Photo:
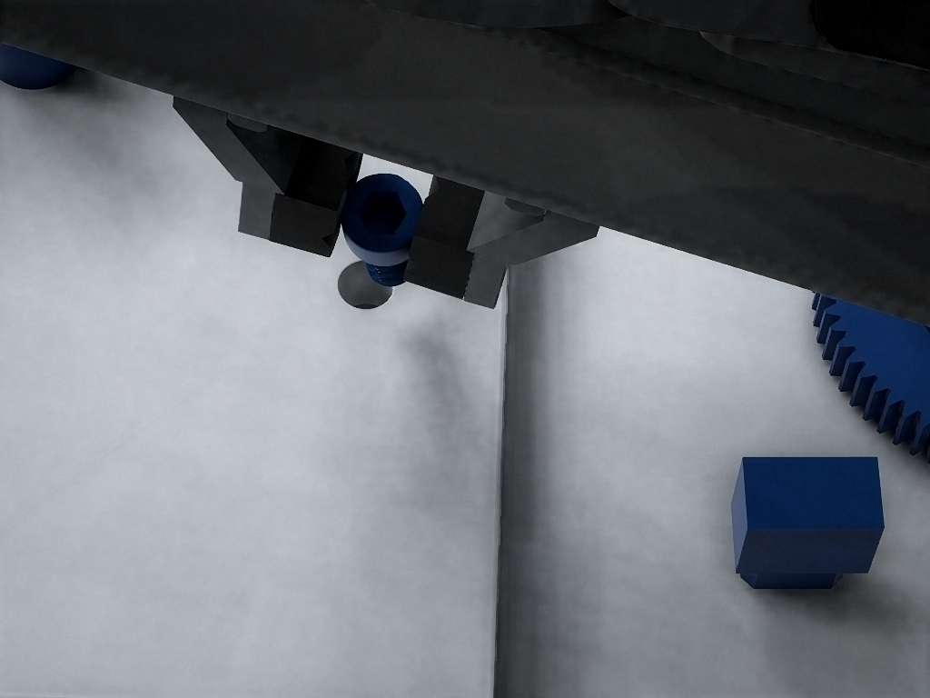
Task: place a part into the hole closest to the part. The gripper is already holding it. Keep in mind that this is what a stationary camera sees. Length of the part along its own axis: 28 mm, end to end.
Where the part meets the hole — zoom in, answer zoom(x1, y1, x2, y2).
zoom(250, 80, 550, 380)
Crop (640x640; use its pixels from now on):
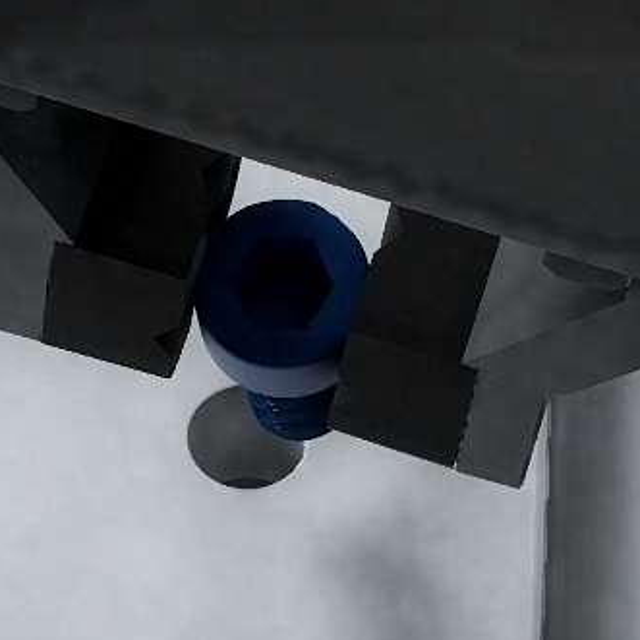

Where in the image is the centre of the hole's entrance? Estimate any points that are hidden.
(247, 436)

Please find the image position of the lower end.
(301, 389)

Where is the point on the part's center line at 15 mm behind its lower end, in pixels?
(291, 334)

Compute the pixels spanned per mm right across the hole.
13.1

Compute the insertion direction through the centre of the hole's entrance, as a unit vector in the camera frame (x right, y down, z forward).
[-0.03, 0.49, 0.87]

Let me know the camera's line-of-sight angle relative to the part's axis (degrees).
16

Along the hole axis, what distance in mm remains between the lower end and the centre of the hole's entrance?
9.2 mm

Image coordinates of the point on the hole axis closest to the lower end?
(247, 373)

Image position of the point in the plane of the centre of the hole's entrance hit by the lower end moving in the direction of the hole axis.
(300, 452)

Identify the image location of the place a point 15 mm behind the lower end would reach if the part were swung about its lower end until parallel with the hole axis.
(303, 283)

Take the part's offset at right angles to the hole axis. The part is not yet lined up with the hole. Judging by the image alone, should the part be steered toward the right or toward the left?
Toward the left

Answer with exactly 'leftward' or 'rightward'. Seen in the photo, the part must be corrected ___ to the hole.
leftward

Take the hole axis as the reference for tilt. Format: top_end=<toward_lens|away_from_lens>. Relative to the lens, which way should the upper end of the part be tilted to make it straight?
top_end=away_from_lens

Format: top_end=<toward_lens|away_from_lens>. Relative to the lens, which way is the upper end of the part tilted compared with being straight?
top_end=toward_lens

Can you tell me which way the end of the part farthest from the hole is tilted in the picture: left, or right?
Left

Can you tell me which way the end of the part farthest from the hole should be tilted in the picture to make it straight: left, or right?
Right

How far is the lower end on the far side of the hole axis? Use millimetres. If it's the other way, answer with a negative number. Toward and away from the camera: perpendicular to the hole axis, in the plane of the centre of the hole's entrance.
-1.4

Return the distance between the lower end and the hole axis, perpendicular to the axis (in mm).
4.3
